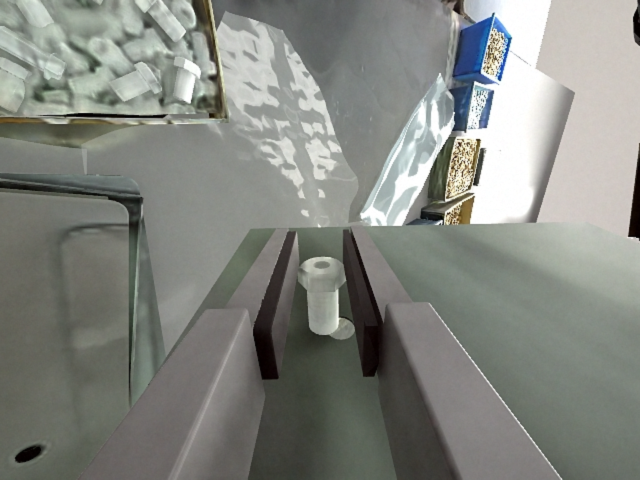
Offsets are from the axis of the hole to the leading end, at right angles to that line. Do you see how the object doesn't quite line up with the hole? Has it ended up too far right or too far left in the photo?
It's ended up too far left.
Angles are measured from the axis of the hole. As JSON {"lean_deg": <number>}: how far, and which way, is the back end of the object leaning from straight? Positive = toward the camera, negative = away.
{"lean_deg": -8.7}
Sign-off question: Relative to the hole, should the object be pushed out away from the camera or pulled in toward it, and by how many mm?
Out away from the camera, 2.5 mm
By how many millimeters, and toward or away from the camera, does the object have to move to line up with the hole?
2.5 mm away from the camera.
